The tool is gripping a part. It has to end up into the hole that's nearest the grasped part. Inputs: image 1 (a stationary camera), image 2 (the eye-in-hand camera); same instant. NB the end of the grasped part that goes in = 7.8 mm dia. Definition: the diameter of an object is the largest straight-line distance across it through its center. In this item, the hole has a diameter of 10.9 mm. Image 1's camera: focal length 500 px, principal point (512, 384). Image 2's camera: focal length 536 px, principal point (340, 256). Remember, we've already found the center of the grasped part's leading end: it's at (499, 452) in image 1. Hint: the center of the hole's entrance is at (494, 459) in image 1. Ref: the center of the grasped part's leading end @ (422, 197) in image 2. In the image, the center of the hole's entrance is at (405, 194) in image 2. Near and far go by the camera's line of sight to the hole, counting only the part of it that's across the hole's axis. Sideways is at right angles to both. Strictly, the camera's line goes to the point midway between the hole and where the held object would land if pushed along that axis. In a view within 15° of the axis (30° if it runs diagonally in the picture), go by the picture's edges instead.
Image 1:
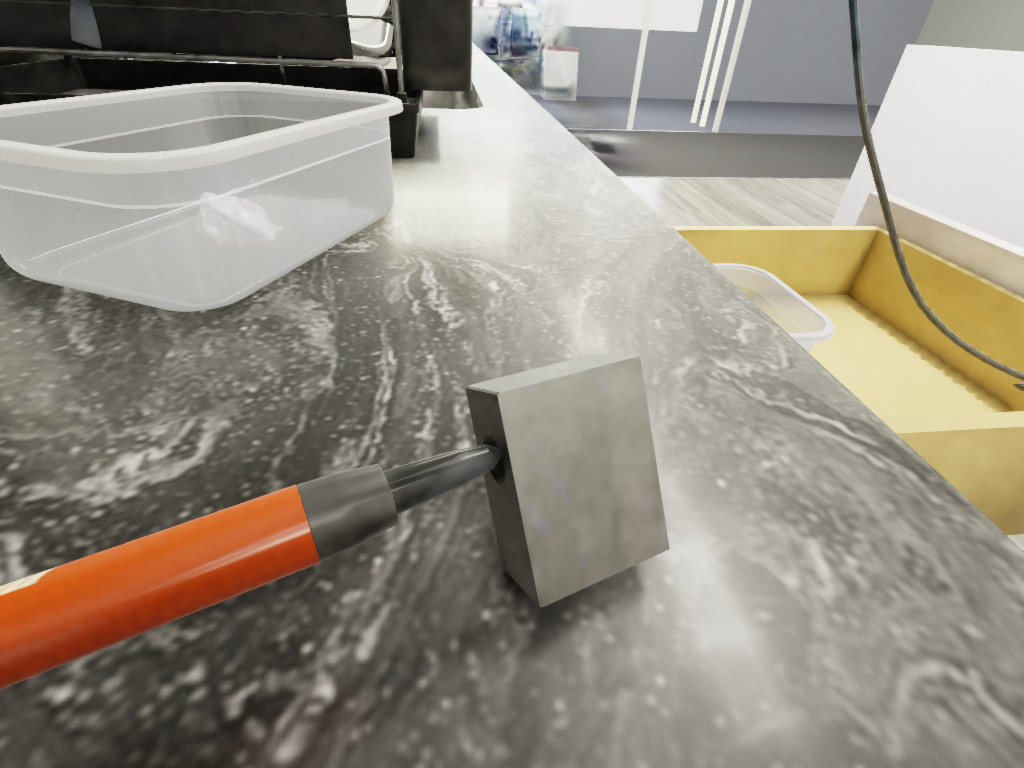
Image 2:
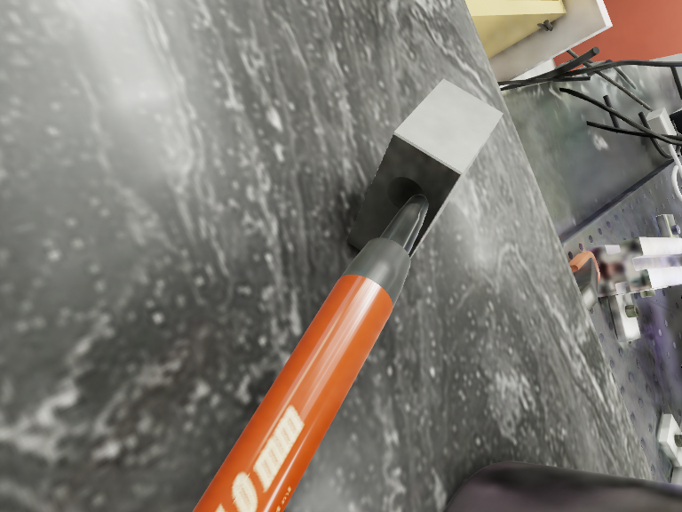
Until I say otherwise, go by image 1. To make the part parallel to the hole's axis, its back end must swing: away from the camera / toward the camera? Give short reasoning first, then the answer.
If it were straight, the part would be seen about 72° from end-on
It's seen about 68° from end-on
Its back end leans 72 - 68 = 4° toward the camera, so its leading end points away from the camera
So: Away

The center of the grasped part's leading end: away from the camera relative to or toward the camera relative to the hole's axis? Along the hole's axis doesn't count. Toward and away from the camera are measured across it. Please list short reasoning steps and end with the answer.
Image 1: leading end at (499, 452), hole at (494, 459)
Image 2: leading end at (422, 197), hole at (405, 194)
Let g be the gap along the axis, d the offset away from image 1's camera, and s the offset downward in image 1
s ≈ -1.1 mm
In image 1 it looks -1.4 mm out along the axis: 0.95 g + 0.3 d = -1.4
In image 2 it looks 3.8 mm across the axis (right is positive): -0.91 d + 0.42 s = 3.8
Solving: g = 0.0 mm, d = -4.7 mm
So: Toward

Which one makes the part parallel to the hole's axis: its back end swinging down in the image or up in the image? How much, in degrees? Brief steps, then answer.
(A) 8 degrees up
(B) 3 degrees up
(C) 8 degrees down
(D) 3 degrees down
Leading end at (499, 452)
50 mm back along its center line: (218, 556)
If it were straight, that would be at (217, 540)
The difference has a component of 15.3 px down in the image
At about 6.4 px/mm, that's 15.3 / 6.4 = 2.4 mm
Its back end leans asin(2.4 / 50) = 3° that way, so its leading end points up in the image
So: B
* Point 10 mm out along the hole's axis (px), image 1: (448, 474)
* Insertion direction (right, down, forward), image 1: [0.90, -0.23, 0.38]
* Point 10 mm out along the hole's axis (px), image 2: (389, 216)
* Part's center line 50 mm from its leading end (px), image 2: (336, 344)
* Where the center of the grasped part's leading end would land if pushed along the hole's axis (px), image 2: (422, 197)
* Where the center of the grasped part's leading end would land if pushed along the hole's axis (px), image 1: (499, 452)

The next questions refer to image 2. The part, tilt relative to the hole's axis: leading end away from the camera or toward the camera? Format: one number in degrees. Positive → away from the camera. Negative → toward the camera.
-1
